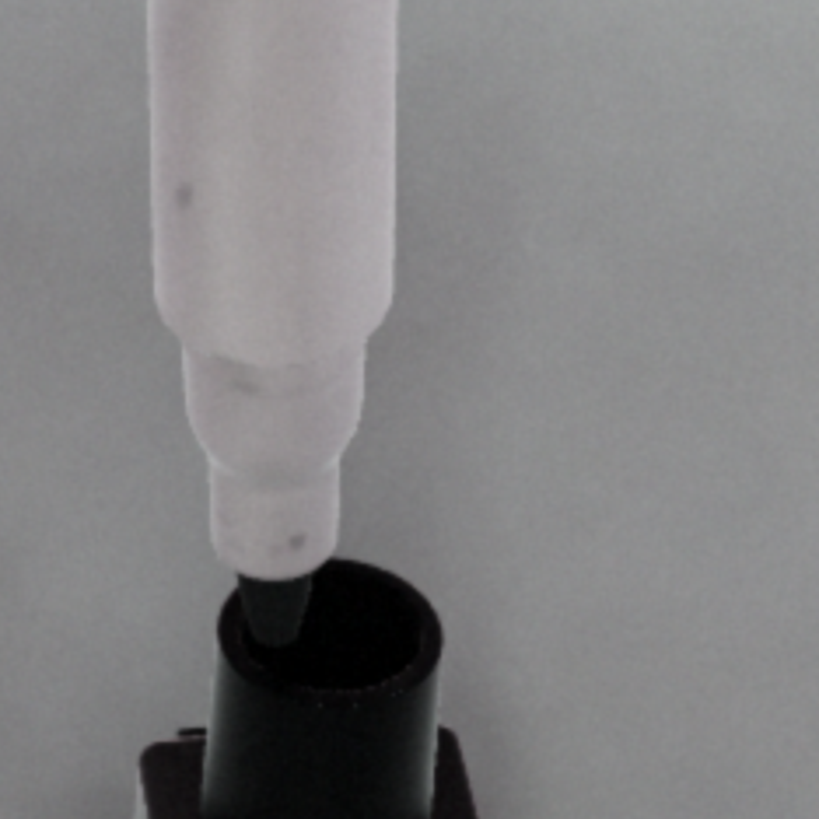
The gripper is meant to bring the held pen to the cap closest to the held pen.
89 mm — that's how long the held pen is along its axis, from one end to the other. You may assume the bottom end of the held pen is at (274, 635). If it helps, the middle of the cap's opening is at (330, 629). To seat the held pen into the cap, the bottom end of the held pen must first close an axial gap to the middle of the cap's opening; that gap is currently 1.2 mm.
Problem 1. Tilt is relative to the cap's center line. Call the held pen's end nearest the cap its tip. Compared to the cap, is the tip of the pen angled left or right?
Right.
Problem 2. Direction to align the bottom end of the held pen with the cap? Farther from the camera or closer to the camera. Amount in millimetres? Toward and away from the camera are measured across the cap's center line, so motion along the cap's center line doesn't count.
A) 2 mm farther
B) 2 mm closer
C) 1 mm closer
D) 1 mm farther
A
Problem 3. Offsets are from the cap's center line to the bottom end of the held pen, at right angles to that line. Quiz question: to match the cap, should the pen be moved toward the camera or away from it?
Away from it
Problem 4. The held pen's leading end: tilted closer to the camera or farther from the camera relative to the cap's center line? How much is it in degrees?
farther, 4°
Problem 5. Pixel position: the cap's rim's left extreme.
(238, 622)
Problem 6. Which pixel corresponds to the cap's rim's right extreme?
(422, 636)
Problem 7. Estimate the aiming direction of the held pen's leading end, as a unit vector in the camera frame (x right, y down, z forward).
[-0.01, 0.81, 0.59]
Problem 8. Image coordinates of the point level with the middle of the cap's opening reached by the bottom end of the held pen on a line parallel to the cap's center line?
(273, 657)
